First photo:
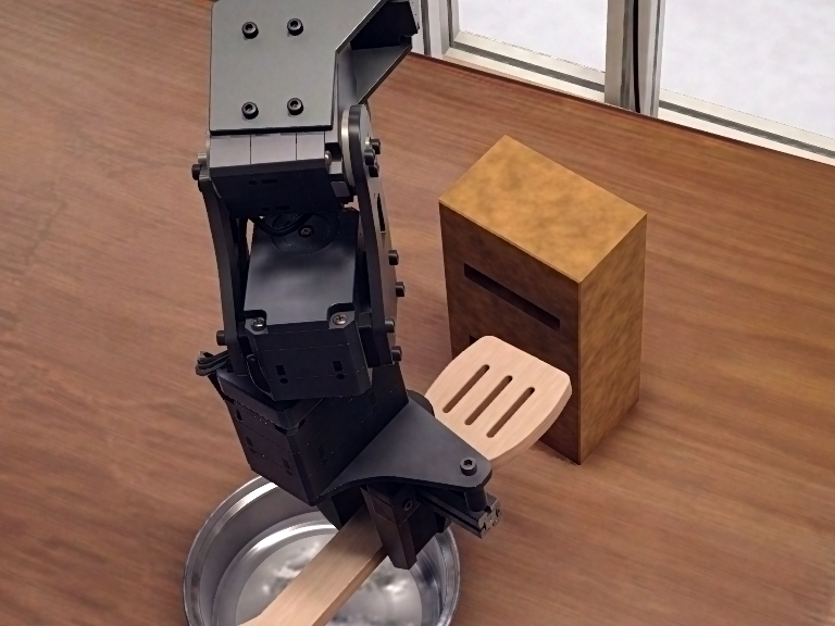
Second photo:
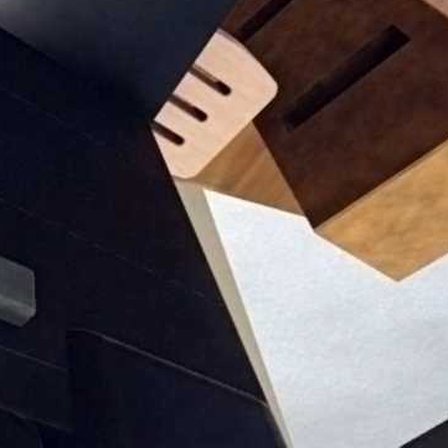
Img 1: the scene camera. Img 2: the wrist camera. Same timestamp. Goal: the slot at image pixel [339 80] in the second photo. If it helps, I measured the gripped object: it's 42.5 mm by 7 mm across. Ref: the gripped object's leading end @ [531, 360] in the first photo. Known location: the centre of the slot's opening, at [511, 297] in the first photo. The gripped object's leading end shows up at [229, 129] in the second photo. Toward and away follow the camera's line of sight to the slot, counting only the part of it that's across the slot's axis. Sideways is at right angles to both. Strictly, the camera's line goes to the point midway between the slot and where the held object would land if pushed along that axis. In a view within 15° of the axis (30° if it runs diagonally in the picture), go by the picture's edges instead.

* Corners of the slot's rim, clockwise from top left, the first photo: [463, 262], [559, 319], [559, 333], [464, 276]
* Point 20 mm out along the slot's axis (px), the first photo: [476, 333]
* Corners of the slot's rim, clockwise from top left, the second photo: [277, 114], [391, 23], [411, 39], [289, 133]
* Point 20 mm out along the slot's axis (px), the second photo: [297, 47]
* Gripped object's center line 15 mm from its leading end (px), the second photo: [192, 105]
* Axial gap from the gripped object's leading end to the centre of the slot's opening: 24.3 mm
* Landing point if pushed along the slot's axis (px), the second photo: [284, 165]
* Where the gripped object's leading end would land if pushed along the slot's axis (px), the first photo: [574, 315]
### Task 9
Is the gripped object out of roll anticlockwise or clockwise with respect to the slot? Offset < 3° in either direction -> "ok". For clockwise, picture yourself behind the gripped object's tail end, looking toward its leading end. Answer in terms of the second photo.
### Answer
Anticlockwise
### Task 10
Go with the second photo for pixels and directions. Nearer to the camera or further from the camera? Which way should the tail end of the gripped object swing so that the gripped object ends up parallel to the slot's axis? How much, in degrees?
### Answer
Nearer, 2°
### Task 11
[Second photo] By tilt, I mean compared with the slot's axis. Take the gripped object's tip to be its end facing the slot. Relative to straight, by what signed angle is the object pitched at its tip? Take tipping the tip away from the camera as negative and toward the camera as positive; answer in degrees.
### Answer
+2°
